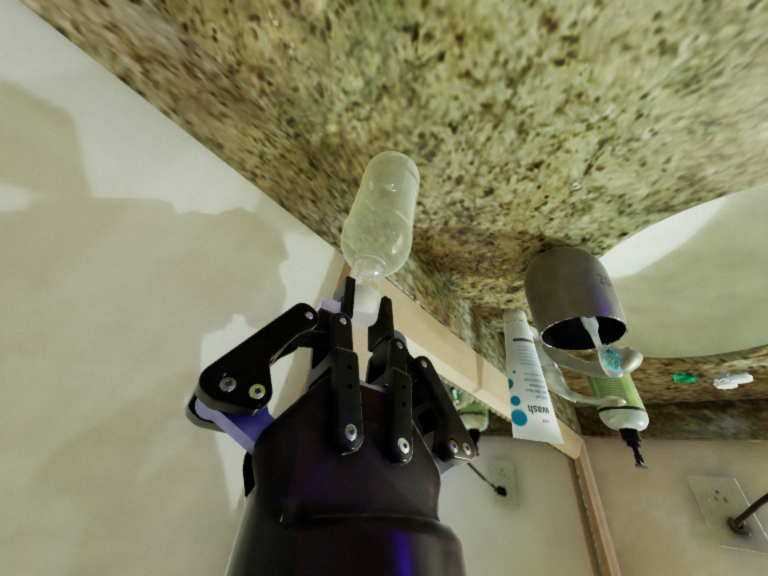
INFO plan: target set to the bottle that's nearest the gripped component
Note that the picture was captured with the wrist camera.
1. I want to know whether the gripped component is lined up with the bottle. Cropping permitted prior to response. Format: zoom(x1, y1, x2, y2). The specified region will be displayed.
zoom(300, 240, 400, 340)
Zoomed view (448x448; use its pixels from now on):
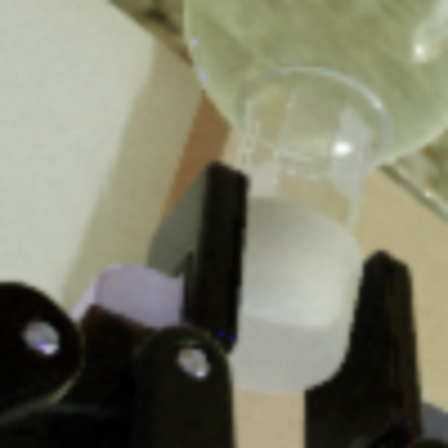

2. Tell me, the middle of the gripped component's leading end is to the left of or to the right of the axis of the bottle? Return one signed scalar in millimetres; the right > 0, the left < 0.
-0.5

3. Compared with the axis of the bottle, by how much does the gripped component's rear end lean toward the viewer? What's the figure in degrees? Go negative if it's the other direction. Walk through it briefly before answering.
If it were straight, the gripped component would be seen about 55° from end-on
It's seen about 54° from end-on
Its rear end leans 55 - 54 = 1° toward the viewer, so its leading end points away from the viewer
Answer: +1

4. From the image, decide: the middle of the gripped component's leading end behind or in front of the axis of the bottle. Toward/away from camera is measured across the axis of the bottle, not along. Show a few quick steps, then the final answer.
Leading end at [278, 251], bottle at [293, 204]
Gap along the axis ≈ 7.6 mm
Pushed straight on, it lands at [287, 215]
Its miss has a component of 12.1 px away from the viewer
Scale that way ≈ 3.6 px/mm
Offset = 12.1 / 3.6 = 3.4 mm
Answer: behind

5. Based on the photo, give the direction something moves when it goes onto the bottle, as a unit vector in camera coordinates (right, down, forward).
[0.15, -0.78, 0.61]

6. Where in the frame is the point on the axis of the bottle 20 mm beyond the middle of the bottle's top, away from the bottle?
[268, 304]

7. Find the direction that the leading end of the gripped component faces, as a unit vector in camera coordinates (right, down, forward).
[0.13, -0.77, 0.62]

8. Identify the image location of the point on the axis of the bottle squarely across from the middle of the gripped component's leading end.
[284, 240]
